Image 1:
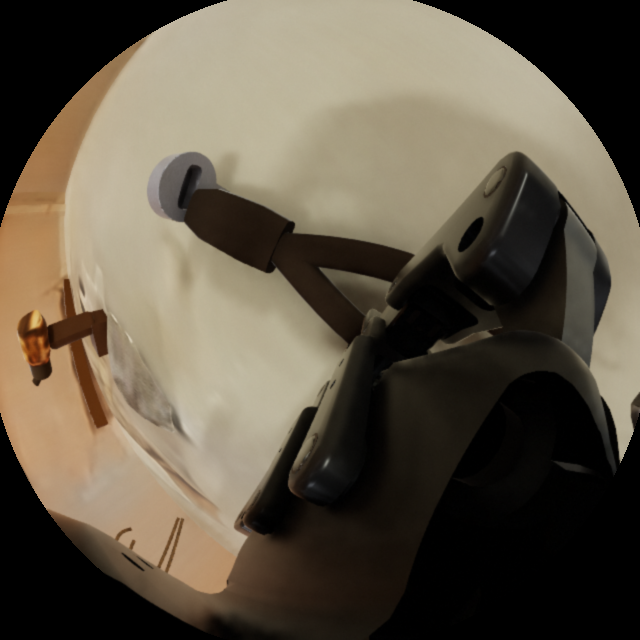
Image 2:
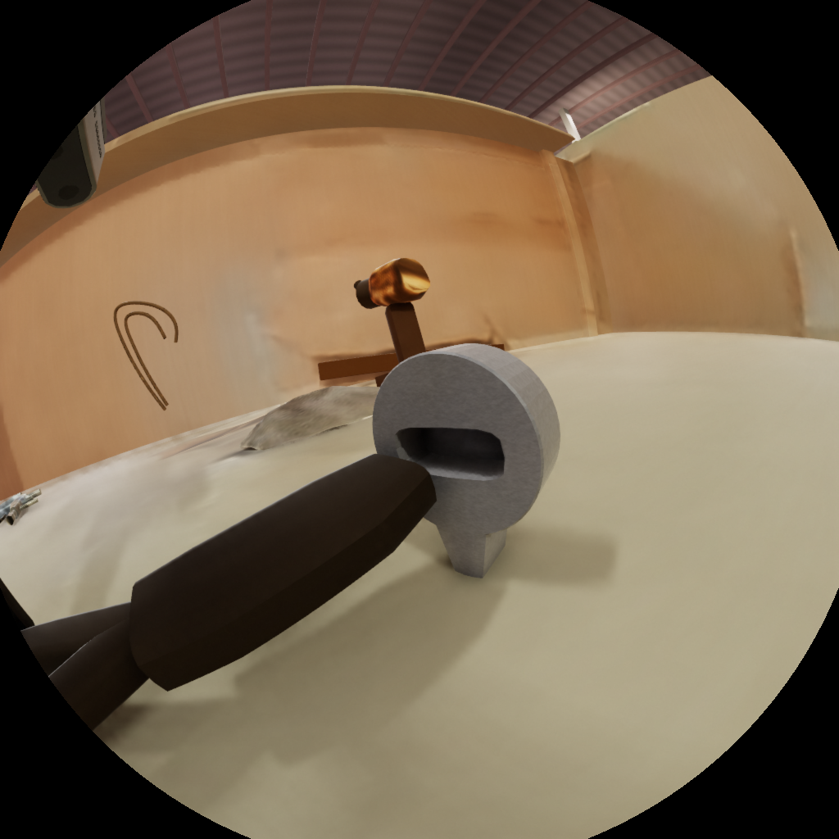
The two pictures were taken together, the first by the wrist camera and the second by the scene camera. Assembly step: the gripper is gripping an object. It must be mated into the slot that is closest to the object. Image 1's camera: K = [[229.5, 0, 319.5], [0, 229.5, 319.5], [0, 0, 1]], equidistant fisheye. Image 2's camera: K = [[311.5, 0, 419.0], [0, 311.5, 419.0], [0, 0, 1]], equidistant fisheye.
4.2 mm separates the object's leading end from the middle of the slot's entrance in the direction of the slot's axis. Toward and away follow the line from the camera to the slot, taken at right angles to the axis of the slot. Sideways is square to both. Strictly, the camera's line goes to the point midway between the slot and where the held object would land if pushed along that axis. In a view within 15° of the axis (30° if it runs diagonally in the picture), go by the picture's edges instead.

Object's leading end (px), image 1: (194, 207)
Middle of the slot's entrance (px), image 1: (189, 187)
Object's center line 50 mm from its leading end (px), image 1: (241, 226)
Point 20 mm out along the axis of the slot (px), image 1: (205, 188)
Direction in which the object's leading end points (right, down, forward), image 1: [-0.87, -0.48, 0.13]
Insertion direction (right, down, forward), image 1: [-0.89, -0.40, 0.24]
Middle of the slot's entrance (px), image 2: (444, 453)
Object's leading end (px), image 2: (400, 477)
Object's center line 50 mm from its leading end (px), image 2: (250, 575)
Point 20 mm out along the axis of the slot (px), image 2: (396, 487)
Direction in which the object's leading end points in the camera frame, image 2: [0.66, -0.38, 0.65]
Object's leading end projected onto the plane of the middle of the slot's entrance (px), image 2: (409, 471)
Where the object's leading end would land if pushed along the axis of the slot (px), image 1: (191, 206)
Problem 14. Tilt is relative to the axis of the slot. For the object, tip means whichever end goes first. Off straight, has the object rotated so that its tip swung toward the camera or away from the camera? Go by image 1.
Toward the camera
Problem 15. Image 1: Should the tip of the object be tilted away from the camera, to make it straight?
Yes
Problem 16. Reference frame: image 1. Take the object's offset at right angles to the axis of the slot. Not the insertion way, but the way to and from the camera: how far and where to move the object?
6 mm closer to the camera
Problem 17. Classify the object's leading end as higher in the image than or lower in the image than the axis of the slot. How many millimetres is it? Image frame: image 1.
Lower, 15 mm
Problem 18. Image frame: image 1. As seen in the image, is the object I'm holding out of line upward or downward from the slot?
downward
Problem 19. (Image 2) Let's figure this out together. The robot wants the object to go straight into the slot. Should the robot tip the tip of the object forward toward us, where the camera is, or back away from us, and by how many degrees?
Back away from us, 8.0 degrees.
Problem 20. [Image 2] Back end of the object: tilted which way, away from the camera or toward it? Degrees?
Away from the camera, 8.0°
